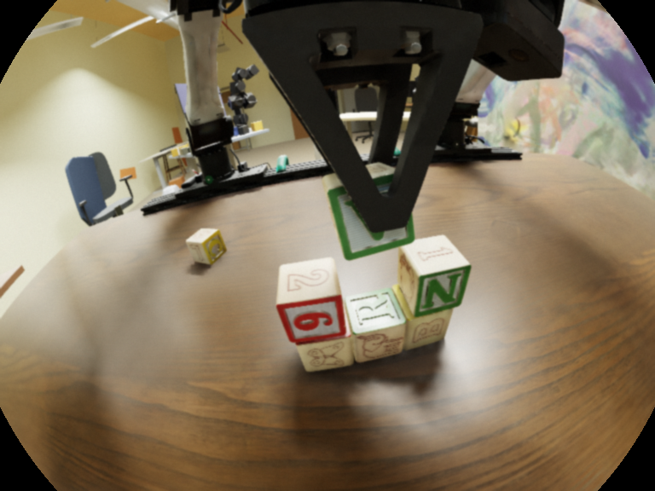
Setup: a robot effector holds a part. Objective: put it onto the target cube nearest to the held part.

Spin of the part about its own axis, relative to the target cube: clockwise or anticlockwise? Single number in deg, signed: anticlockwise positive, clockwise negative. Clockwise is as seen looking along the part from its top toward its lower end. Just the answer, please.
-1
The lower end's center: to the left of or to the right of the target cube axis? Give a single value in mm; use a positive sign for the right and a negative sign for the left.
0.3
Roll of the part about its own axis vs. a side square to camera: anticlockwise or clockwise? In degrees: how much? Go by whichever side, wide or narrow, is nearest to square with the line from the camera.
Anticlockwise, 10°
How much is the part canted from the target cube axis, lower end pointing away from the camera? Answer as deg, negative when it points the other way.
-6
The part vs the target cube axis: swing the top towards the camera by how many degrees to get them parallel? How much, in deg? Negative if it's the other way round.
6
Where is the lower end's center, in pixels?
(372, 237)
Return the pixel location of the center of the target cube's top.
(373, 308)
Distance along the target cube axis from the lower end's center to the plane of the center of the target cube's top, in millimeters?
46.7 mm
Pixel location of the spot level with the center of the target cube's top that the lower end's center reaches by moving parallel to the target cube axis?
(374, 309)
